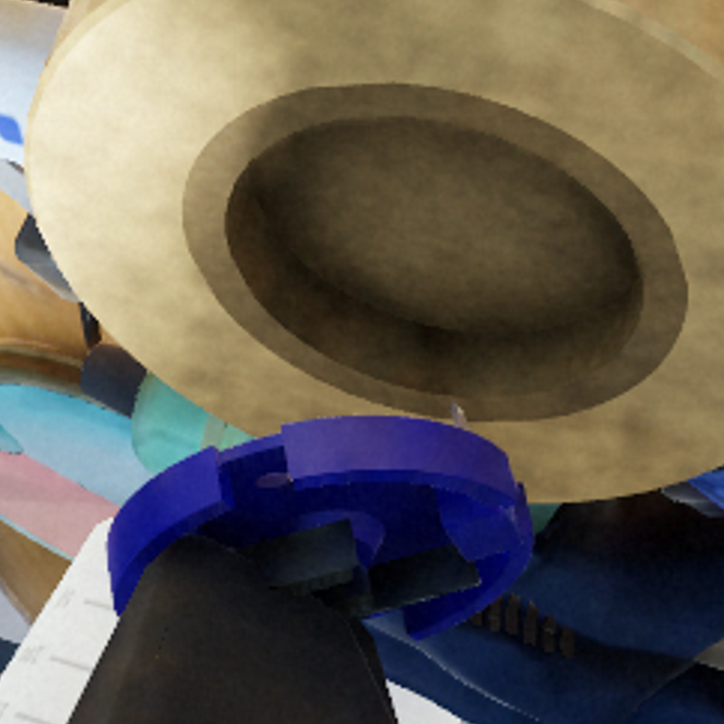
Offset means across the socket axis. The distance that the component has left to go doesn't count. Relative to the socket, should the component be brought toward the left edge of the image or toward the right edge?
It should be brought toward the right edge.
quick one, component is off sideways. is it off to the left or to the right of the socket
to the left
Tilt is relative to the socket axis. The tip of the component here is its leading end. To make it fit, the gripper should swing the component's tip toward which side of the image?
Right
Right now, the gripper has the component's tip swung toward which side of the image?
Left
